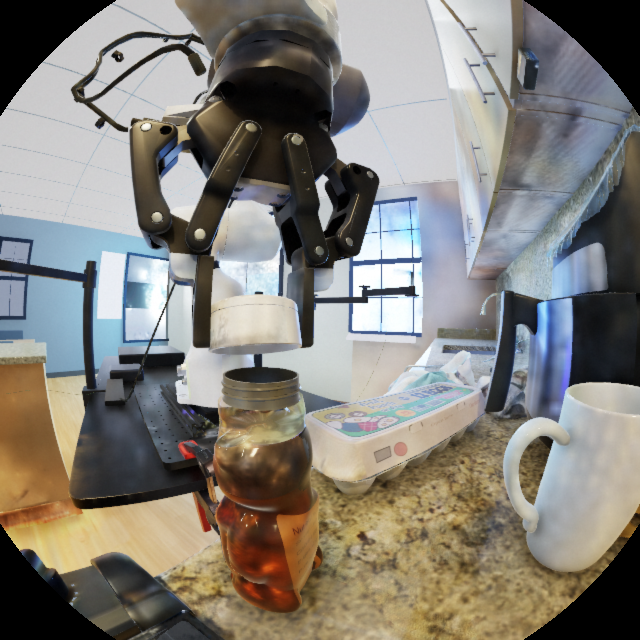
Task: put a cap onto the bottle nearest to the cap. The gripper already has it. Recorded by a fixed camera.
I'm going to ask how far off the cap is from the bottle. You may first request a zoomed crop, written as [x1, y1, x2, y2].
[170, 290, 310, 430]
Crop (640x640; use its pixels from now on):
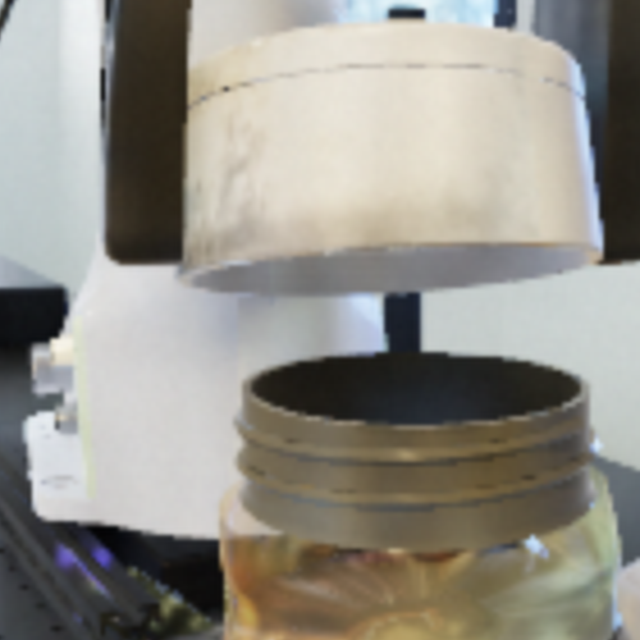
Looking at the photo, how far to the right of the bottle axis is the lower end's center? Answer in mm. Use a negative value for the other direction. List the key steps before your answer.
Lower end at (390, 274), bottle at (415, 384)
Gap along the axis ≈ 10.1 mm
Pushed straight on, it lands at (391, 378)
Its miss has a component of 24.3 px to the left
Scale that way ≈ 10.45 px/mm
Offset = 24.3 / 10.45 = 2.3 mm
Final answer: -2.3
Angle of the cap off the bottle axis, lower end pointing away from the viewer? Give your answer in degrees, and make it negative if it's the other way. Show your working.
If it were straight, the cap would be seen about 83° from end-on
It's seen about 96° from end-on
Its tail end leans 96 - 83 = 13° away from the viewer, so its lower end points toward the viewer
Final answer: -13
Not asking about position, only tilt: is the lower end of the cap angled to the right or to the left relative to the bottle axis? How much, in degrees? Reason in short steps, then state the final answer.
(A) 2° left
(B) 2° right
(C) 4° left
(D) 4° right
Lower end at (390, 274)
10 mm back along its center line: (384, 171)
If it were straight, that would be at (391, 169)
The difference has a component of 7.0 px to the left
At about 10.39 px/mm, that's 7.0 / 10.39 = 0.7 mm
Its tail end leans asin(0.7 / 10) = 4° that way, so its lower end points to the right
Final answer: D
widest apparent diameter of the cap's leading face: 427 px
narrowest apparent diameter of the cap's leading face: 48 px
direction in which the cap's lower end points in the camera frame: [0.10, 0.97, -0.20]
